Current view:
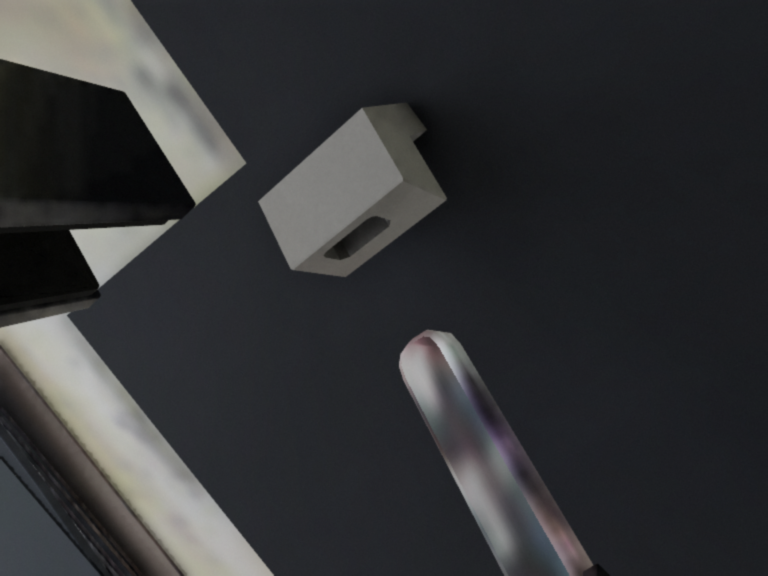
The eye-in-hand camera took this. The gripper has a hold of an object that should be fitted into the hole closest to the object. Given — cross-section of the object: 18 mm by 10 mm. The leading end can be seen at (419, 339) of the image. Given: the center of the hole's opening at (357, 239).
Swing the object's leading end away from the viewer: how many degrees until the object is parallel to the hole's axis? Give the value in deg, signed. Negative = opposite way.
-13
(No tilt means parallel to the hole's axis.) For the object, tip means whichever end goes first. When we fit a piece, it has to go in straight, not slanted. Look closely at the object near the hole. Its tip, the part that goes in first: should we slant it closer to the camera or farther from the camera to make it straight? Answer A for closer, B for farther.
A
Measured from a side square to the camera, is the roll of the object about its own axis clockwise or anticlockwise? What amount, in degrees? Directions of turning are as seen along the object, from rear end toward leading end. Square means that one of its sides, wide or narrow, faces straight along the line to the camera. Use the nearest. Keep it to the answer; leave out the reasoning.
31 degrees anticlockwise
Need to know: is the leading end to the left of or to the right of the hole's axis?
right
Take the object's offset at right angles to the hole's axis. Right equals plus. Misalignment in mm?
2 mm
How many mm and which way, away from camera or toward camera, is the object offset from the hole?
2 mm away from the camera.
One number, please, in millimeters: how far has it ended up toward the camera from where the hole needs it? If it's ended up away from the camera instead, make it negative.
-2 mm
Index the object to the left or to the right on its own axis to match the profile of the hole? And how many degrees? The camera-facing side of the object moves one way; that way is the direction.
8 degrees right
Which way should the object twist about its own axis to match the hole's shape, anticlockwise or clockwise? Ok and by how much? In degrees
8 degrees clockwise
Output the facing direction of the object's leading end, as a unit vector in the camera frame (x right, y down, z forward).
[-0.41, -0.75, 0.52]
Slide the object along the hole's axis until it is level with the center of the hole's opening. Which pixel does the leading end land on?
(364, 237)
